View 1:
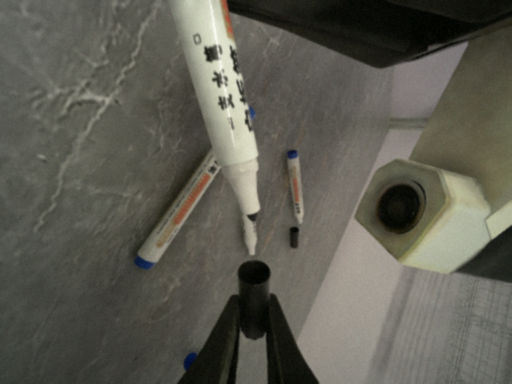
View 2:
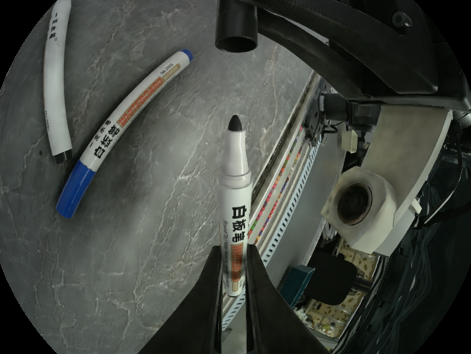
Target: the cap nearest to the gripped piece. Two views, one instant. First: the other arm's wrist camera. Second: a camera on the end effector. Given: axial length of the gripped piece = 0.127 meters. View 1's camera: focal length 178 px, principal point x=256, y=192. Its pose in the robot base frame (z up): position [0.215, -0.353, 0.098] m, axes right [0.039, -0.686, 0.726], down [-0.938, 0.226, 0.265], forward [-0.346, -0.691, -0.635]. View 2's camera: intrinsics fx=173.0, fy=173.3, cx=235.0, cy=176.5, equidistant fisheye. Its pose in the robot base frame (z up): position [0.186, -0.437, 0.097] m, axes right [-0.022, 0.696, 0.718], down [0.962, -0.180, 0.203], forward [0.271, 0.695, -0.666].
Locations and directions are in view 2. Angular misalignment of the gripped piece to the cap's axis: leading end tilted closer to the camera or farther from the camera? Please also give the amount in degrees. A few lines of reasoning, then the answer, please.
Leading end at x=235, y=114
50 mm back along its center line: x=233, y=227
If it were straight, that would be at x=233, y=244
The difference has a component of 14.6 px farther from the camera
At about 1.36 px/mm, that's 14.6 / 1.36 = 10.7 mm
Its back end leans asin(10.7 / 50) = 12° that way, so its leading end points closer to the camera
Answer: Closer, 12°
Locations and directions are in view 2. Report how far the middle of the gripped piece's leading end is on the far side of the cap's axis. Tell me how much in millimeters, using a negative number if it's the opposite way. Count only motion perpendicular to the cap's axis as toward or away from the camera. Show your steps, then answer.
View 2: leading end at x=235, y=114, cap at x=236, y=45
View 1: leading end at x=253, y=221, cap at x=254, y=271
Let g be the gap along the axis, d the offset away from view 2's camera, and s the offset to the right in view 2
s ≈ 0.0 mm
In view 2 it looks 21.9 mm out along the axis: 0.9 g + 0.43 d = 21.9
In view 1 it looks 0.0 mm across the axis (right is positive): -1.0 d + 0.03 s = 0.0
Solving: g = 24.3 mm, d = 0.0 mm
Answer: 0.0
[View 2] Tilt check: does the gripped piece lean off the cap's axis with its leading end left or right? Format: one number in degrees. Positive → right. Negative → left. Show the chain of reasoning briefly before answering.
Leading end at x=235, y=114
50 mm back along its center line: x=233, y=227
If it were straight, that would be at x=233, y=244
The difference has a component of 0.3 px right
At about 2.28 px/mm, that's 0.3 / 2.28 = 0.1 mm
Its back end leans asin(0.1 / 50) = 0° that way
Answer: 0
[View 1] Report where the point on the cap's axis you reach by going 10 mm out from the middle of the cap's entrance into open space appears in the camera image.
x=254, y=252
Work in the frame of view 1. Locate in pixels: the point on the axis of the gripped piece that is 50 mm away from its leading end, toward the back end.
x=214, y=66
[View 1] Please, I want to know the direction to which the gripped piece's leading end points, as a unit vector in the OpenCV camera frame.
[0.21, 0.91, 0.36]
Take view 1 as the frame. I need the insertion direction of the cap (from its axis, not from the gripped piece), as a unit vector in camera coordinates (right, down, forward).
[0.00, 0.94, 0.35]
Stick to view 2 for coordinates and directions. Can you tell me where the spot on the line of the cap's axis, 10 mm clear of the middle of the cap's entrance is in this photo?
x=235, y=72
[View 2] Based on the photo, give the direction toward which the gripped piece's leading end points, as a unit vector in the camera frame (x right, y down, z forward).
[0.01, -0.86, -0.50]
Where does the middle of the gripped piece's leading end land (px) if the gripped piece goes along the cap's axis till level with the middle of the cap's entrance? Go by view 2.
x=236, y=45
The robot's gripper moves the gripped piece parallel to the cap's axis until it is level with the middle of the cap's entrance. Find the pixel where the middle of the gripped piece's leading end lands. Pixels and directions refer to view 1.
x=254, y=271
